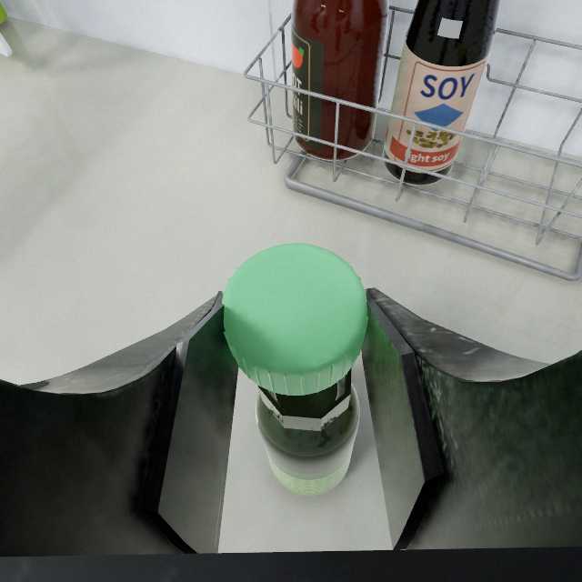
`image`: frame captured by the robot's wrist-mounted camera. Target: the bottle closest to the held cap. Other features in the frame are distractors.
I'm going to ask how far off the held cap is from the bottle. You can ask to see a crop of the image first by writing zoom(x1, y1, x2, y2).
zoom(180, 220, 450, 490)
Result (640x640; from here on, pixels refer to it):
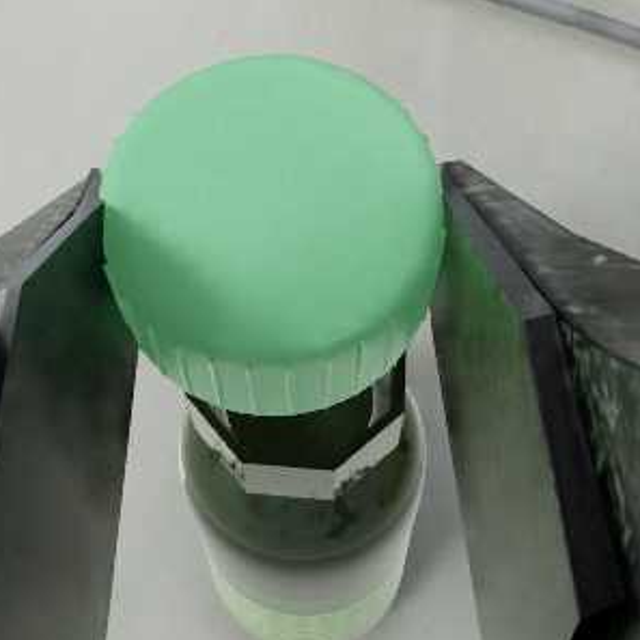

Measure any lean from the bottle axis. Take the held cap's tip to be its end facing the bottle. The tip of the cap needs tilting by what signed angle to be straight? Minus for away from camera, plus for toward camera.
+2°

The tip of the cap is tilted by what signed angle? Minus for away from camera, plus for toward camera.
-2°

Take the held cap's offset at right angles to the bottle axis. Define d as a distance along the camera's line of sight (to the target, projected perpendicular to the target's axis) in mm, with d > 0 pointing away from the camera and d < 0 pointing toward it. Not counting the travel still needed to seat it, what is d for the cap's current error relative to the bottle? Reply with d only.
2.1

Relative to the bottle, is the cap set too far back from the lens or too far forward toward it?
Too far back from the lens, 2.1 mm.

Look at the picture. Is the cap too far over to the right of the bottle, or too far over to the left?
left

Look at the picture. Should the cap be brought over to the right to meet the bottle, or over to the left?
right

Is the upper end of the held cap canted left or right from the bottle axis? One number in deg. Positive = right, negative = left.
0

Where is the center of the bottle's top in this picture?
[297, 359]

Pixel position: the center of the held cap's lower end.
[274, 263]

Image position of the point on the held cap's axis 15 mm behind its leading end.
[270, 204]

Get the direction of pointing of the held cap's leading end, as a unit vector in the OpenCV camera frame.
[0.04, 0.48, 0.87]

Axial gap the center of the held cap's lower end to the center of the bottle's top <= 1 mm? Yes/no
no

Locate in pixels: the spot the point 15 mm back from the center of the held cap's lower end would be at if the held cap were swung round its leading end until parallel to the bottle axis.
[269, 201]

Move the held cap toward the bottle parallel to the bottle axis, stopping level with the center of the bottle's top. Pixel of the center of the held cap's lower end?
[281, 345]
